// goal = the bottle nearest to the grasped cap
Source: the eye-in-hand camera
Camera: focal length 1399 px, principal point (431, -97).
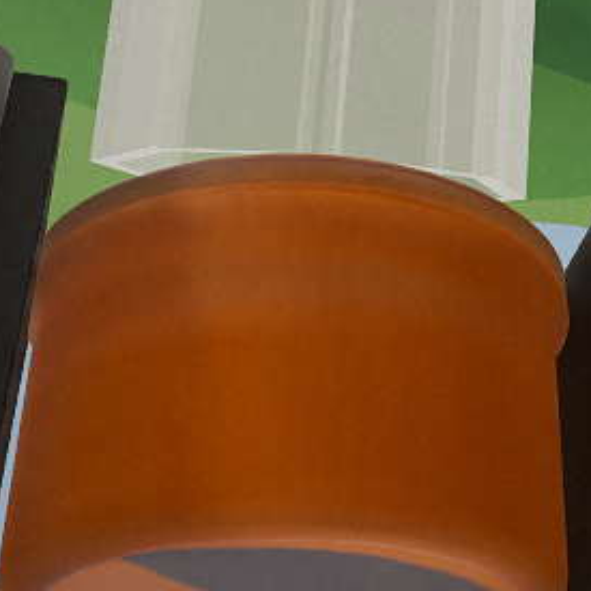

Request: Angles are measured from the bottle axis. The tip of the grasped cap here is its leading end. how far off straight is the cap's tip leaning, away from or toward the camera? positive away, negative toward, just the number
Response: +24°
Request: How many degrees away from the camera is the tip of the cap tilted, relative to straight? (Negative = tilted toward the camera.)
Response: 24°
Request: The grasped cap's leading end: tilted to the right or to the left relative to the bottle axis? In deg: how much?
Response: 3° left
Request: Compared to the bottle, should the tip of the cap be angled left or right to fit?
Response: Right.
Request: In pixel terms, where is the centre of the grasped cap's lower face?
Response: (300, 288)
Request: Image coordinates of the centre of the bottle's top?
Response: (311, 182)
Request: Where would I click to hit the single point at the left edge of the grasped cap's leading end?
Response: (31, 279)
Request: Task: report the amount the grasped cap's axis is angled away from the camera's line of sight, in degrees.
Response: 63
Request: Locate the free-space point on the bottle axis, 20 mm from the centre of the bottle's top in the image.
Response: (279, 513)
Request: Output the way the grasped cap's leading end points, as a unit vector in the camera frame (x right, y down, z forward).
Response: [-0.02, -0.74, 0.67]
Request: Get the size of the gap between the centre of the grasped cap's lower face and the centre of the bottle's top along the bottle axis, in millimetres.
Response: 7
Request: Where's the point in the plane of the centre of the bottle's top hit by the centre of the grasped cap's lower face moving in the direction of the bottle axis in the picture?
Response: (310, 183)
